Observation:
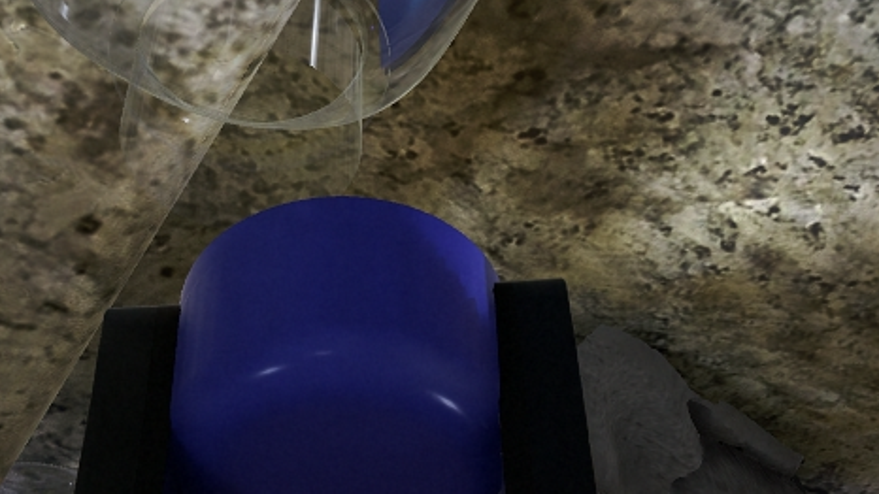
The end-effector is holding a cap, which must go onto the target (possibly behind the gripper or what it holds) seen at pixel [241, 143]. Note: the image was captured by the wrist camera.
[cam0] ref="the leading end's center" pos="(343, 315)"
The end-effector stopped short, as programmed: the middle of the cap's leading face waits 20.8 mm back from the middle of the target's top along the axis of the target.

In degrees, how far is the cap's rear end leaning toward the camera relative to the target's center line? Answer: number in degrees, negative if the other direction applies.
+1
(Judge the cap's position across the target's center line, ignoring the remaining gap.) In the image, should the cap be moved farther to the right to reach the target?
No
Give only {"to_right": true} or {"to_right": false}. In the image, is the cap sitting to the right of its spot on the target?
{"to_right": true}
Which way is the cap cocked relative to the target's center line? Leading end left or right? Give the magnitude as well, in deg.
0°
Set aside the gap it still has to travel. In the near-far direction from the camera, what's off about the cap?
It's too far from the camera.
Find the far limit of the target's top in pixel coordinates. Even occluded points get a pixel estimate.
(238, 232)
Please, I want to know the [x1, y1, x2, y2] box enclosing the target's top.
[118, 45, 362, 231]
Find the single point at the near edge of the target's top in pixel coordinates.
(244, 45)
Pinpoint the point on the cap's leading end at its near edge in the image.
(355, 193)
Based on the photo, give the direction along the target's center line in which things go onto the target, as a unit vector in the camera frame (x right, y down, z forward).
[-0.03, -0.64, 0.76]
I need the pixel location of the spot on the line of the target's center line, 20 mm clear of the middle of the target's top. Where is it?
(226, 278)
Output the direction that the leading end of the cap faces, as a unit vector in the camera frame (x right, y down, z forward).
[-0.03, -0.63, 0.77]
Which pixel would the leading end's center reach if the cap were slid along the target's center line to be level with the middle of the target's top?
(346, 174)
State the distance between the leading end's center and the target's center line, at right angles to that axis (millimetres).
11.8
